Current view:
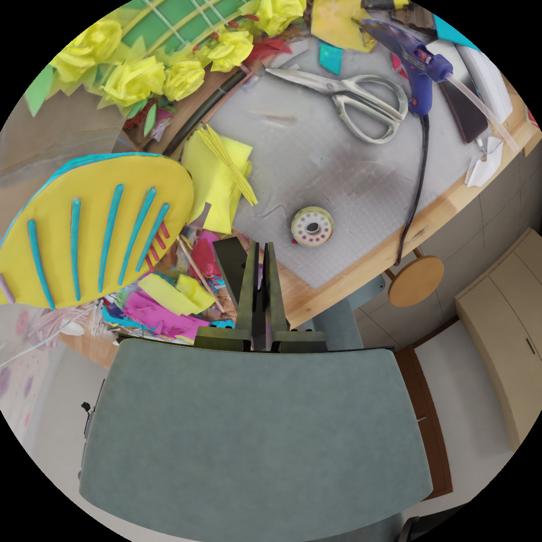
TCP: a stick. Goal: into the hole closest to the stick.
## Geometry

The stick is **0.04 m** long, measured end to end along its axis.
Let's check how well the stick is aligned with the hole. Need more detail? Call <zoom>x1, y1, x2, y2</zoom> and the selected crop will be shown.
<zoom>200, 230, 300, 330</zoom>
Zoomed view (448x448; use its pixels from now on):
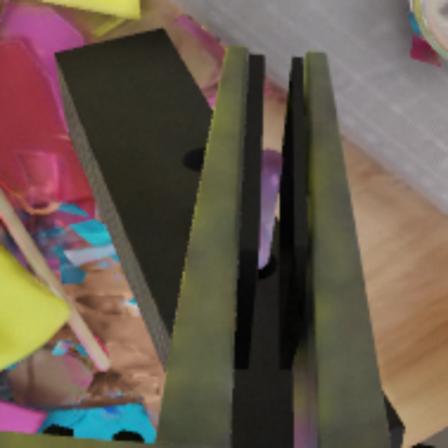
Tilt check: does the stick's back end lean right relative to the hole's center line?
yes
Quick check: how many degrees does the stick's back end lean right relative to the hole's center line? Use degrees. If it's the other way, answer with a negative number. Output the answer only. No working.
4
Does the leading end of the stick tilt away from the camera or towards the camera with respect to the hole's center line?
away
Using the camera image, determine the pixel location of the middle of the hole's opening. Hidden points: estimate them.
x=258, y=265
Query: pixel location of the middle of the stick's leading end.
x=255, y=259
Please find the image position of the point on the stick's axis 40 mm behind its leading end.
x=268, y=160
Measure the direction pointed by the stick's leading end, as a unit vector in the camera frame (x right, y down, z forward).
[-0.11, 0.54, 0.84]
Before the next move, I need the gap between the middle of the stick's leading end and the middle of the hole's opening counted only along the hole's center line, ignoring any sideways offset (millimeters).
3.4 mm
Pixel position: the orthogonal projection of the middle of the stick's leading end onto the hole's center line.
x=257, y=254
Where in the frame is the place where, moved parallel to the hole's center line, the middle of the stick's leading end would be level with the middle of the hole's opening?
x=256, y=269
